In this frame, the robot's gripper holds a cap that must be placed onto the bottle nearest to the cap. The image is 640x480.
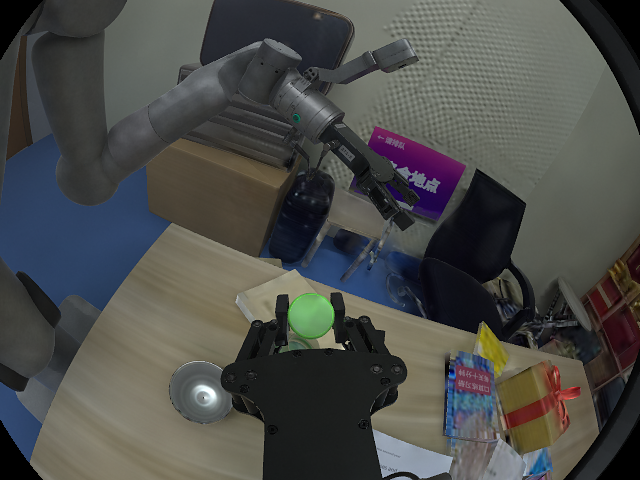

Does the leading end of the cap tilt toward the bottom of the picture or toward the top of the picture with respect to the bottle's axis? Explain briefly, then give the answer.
Leading end at (310, 318)
10 mm back along its center line: (310, 316)
If it were straight, that would be at (315, 311)
The difference has a component of 5.1 px toward the bottom of the picture
At about 1.31 px/mm, that's 5.1 / 1.31 = 3.9 mm
Its top leans asin(3.9 / 10) = 23° that way, so its leading end points toward the top of the picture
Final answer: up

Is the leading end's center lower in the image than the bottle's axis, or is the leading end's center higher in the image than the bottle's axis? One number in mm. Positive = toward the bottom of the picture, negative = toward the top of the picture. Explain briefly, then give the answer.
Leading end at (310, 318), bottle at (303, 346)
Gap along the axis ≈ 17.4 mm
Pushed straight on, it lands at (302, 328)
Its miss has a component of 17.8 px toward the top of the picture
Scale that way ≈ 1.22 px/mm
Offset = 17.8 / 1.22 = 14.6 mm
Final answer: -14.6
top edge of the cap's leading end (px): (311, 296)
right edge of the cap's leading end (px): (332, 321)
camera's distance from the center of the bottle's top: 18.4 cm
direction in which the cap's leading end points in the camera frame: [-0.03, 0.41, 0.91]
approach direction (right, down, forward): [-0.36, 0.68, 0.64]
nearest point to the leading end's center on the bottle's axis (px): (311, 337)
